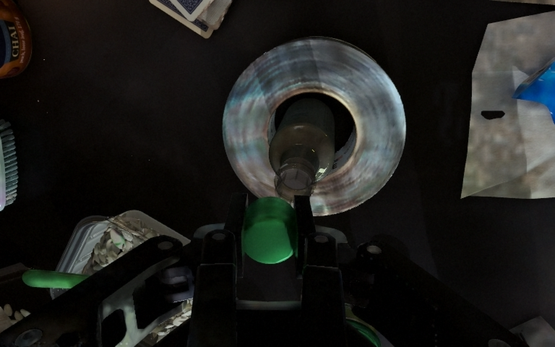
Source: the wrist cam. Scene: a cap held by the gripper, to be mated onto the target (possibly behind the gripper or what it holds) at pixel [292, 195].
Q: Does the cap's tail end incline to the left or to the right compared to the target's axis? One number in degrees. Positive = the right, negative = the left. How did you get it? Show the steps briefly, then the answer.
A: Leading end at (270, 219)
10 mm back along its center line: (270, 230)
If it were straight, that would be at (266, 230)
The difference has a component of 3.3 px to the right
At about 2.2 px/mm, that's 3.3 / 2.2 = 1.5 mm
Its tail end leans asin(1.5 / 10) = 9° that way, so its leading end points to the left
Answer: 9
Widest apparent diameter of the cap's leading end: 52 px
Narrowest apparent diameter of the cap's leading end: 45 px
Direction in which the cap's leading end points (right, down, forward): [-0.01, -0.42, 0.91]
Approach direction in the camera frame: [0.14, -0.38, 0.91]
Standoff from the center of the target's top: 34.0 mm
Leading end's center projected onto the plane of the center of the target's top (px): (279, 189)
